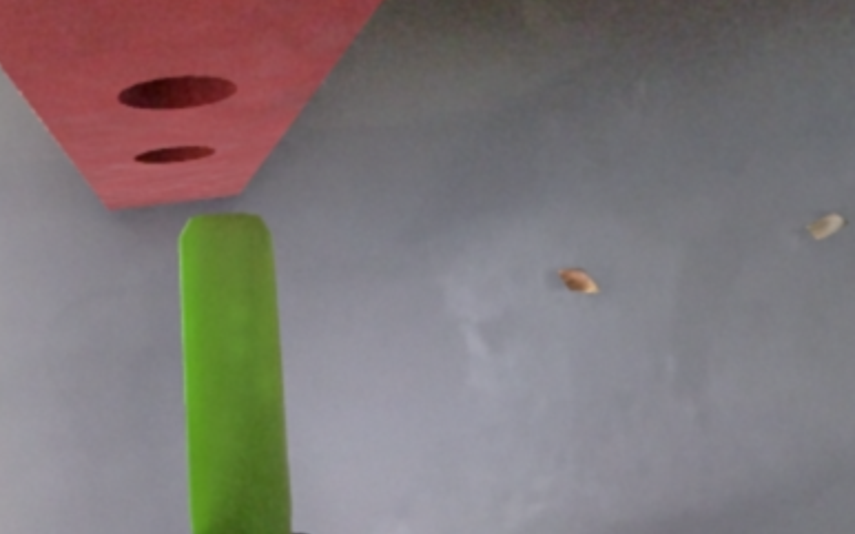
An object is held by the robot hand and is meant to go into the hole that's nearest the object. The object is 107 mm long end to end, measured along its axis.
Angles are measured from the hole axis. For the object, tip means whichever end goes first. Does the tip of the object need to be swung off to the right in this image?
No.
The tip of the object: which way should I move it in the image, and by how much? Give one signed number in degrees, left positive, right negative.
5°
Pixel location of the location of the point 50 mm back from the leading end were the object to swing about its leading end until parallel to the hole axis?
x=264, y=504
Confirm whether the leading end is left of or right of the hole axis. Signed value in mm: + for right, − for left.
4.9
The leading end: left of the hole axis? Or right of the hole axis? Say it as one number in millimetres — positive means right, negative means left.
4.9
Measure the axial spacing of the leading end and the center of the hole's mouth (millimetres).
22.2 mm
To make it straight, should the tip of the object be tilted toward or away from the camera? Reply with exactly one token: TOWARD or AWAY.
TOWARD
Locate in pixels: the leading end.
x=225, y=217
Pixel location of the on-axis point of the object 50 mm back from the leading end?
x=241, y=513
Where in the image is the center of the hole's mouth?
x=178, y=94
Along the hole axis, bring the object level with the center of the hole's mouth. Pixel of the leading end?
x=206, y=77
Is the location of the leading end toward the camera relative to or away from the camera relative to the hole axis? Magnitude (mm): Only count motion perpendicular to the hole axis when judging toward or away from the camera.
Toward, 5.4 mm
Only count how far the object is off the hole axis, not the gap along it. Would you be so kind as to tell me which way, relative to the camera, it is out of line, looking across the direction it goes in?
Toward the camera
